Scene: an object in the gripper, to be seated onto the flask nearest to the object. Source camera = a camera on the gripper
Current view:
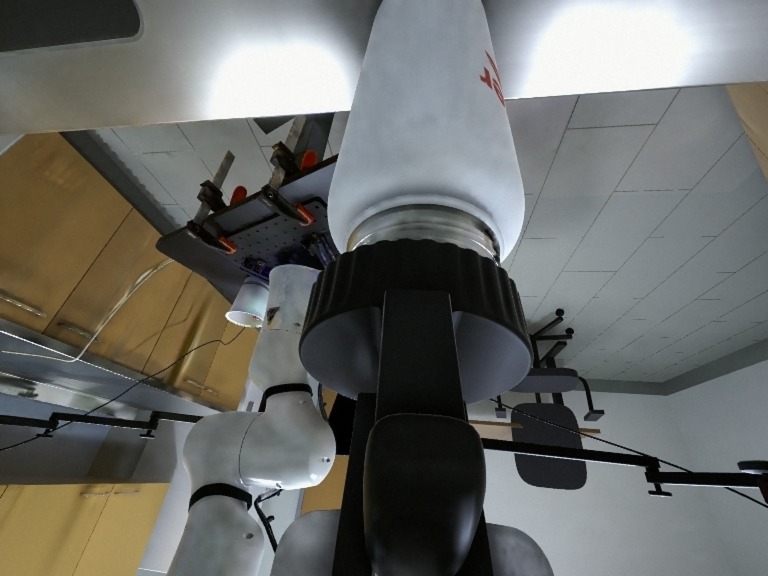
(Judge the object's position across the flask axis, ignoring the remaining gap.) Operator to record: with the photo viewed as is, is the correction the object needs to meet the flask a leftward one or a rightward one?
Rightward
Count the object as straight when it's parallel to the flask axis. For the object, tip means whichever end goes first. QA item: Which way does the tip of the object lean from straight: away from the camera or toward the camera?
The tip leans 8° away from the camera.
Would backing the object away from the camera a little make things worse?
No
